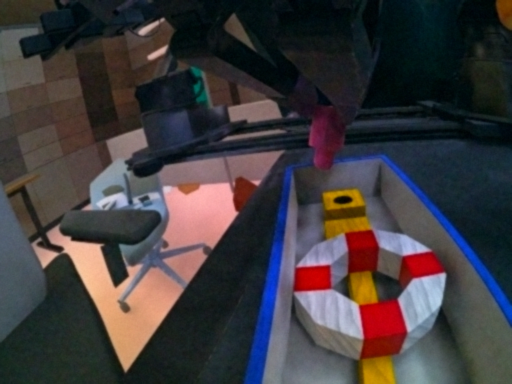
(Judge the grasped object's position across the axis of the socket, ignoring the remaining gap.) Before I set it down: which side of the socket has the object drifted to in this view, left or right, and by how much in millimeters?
Left, 10.1 millimeters
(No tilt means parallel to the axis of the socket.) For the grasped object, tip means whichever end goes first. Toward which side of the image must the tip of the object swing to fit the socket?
Right
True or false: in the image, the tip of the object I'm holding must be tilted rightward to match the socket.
True
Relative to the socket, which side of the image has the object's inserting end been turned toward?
Left
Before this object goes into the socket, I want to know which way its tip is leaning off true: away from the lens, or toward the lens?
Toward the lens
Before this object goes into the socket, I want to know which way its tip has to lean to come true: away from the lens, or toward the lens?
Away from the lens
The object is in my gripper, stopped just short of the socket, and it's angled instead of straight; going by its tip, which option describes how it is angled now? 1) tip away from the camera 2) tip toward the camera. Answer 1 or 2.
2
